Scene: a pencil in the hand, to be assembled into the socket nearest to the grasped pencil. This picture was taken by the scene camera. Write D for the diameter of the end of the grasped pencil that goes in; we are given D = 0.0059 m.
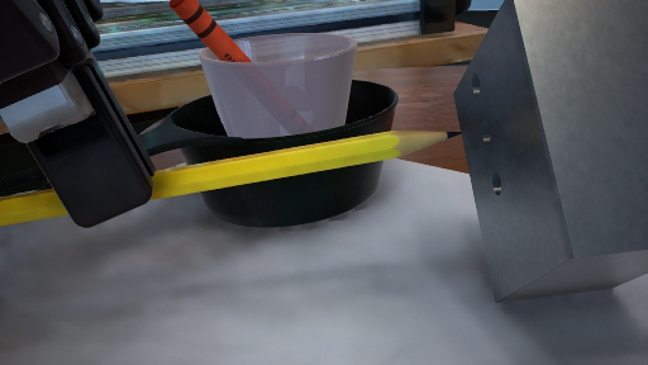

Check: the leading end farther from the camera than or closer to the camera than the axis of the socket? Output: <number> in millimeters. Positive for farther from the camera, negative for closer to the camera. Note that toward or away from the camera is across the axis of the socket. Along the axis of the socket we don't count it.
1.6
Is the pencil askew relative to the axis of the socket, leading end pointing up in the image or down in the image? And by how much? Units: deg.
4° up
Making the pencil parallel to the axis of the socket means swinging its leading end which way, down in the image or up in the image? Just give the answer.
down
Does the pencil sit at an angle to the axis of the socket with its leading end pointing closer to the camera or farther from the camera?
closer
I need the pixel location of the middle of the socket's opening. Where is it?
(486, 132)
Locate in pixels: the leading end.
(461, 132)
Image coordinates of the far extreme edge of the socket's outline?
(482, 133)
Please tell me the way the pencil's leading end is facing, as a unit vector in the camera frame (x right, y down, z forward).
[0.98, -0.17, 0.06]
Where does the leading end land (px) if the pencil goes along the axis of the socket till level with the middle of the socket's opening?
(484, 130)
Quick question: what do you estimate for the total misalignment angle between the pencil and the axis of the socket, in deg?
4
